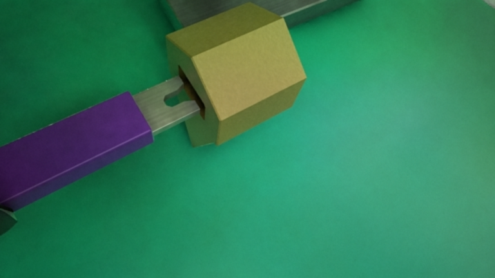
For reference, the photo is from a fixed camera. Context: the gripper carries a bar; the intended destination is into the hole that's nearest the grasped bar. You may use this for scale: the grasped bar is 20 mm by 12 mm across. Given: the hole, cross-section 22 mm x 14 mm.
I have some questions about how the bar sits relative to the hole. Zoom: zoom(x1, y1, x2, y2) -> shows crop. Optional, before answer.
zoom(50, 10, 270, 230)
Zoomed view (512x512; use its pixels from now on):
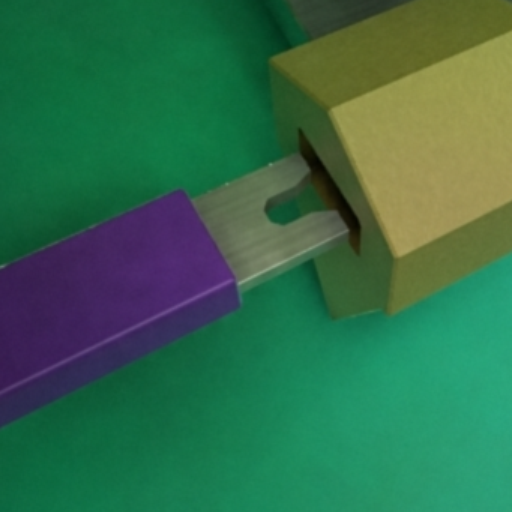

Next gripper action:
It's lined up and straight, so push it straight in.

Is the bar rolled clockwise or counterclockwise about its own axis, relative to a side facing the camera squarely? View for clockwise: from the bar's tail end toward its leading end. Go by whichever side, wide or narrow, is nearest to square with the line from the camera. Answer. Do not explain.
Counterclockwise
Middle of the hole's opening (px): [329, 193]
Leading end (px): [323, 195]
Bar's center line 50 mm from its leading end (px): [44, 326]
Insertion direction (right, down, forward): [0.84, -0.45, 0.31]
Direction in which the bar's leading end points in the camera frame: [0.83, -0.45, 0.32]
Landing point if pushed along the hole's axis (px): [329, 192]
